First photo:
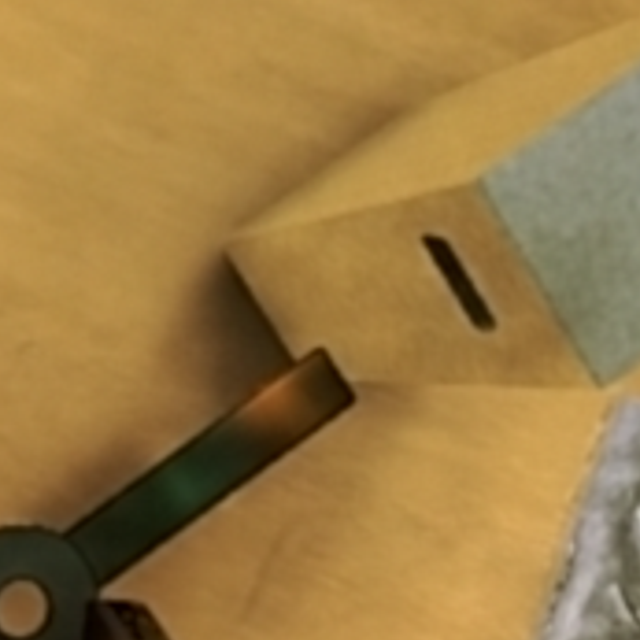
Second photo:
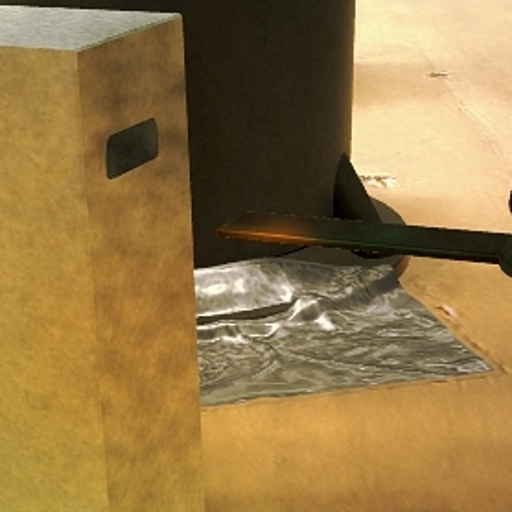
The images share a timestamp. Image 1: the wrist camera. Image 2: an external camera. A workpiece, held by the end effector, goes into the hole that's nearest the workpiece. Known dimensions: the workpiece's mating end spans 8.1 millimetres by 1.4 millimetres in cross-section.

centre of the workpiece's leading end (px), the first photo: (341, 371)
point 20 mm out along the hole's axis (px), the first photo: (300, 393)
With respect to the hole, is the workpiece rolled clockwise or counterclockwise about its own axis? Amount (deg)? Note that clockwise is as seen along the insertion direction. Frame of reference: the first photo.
2 degrees counterclockwise
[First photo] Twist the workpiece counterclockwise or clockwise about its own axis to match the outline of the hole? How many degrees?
2 degrees clockwise
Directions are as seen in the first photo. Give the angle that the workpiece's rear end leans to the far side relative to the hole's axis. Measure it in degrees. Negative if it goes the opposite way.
-2
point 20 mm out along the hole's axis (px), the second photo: (270, 162)
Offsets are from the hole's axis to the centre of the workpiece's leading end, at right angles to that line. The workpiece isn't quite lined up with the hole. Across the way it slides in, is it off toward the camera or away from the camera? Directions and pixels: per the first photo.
away
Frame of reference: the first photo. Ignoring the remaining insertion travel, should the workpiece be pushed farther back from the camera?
No.
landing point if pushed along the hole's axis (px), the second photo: (148, 212)
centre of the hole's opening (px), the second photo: (132, 147)
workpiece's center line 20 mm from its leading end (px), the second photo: (376, 234)
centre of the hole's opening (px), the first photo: (459, 283)
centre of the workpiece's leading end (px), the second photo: (229, 223)
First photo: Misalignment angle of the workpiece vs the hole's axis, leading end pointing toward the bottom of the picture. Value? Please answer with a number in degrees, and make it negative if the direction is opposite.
-2
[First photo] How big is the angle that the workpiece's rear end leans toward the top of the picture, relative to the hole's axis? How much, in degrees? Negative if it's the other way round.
-2
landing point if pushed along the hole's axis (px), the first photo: (433, 307)
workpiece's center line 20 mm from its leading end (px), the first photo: (198, 478)
